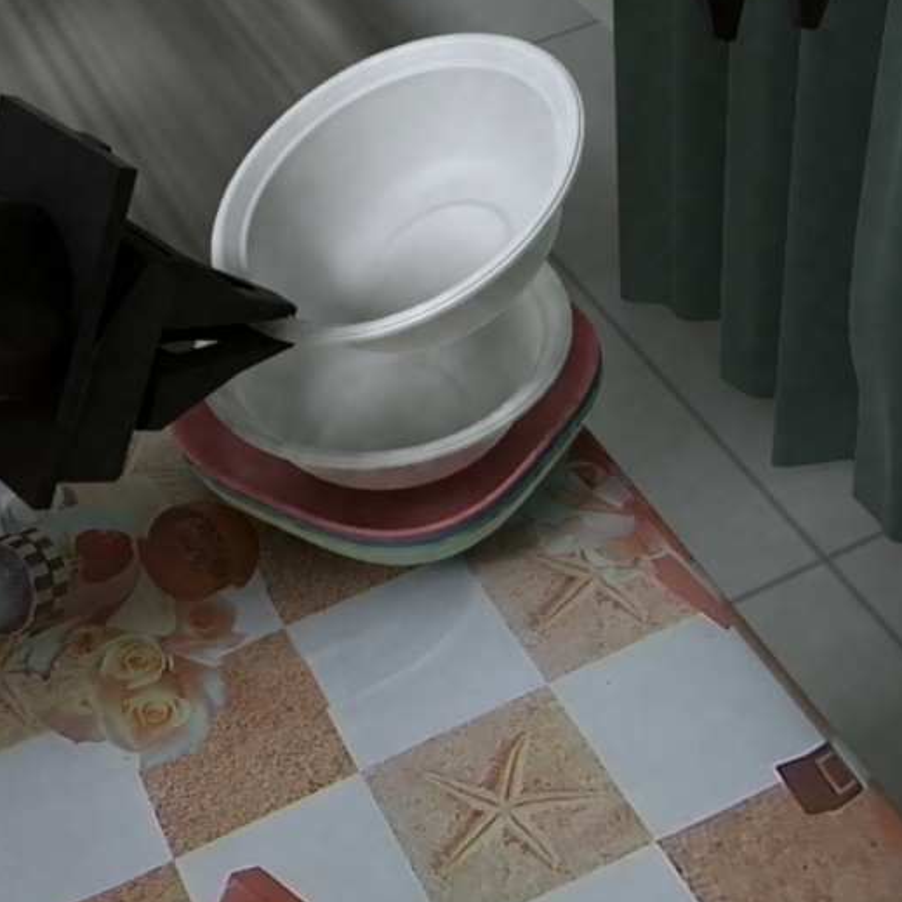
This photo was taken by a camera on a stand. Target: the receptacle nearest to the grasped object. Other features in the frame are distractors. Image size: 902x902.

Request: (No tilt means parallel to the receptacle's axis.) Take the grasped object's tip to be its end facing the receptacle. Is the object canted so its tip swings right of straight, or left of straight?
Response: Right
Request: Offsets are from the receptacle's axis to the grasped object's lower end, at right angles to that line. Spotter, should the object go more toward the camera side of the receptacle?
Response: Yes
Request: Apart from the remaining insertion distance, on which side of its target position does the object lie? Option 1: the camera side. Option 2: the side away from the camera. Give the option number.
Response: 2
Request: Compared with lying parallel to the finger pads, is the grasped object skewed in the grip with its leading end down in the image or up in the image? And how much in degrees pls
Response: 37° down
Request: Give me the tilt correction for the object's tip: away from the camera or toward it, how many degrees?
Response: Toward the camera, 5°
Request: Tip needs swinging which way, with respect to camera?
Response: Toward the camera.
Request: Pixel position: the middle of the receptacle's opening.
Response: [381, 325]
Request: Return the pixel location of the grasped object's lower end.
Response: [438, 261]
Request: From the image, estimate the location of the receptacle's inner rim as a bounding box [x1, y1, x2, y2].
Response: [207, 218, 558, 451]
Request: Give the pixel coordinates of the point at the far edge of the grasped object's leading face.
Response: [424, 191]
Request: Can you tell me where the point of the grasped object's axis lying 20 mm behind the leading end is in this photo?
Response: [415, 223]
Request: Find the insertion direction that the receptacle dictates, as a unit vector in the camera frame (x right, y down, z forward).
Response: [0.09, 0.69, 0.72]
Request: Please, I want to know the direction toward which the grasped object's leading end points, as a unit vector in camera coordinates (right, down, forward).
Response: [0.38, 0.55, 0.74]
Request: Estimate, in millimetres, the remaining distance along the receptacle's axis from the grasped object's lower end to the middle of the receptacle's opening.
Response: 21.1 mm
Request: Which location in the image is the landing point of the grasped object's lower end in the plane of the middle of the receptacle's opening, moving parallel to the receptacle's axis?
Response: [444, 307]
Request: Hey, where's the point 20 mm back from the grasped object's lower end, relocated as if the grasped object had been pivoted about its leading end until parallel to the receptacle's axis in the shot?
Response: [432, 216]
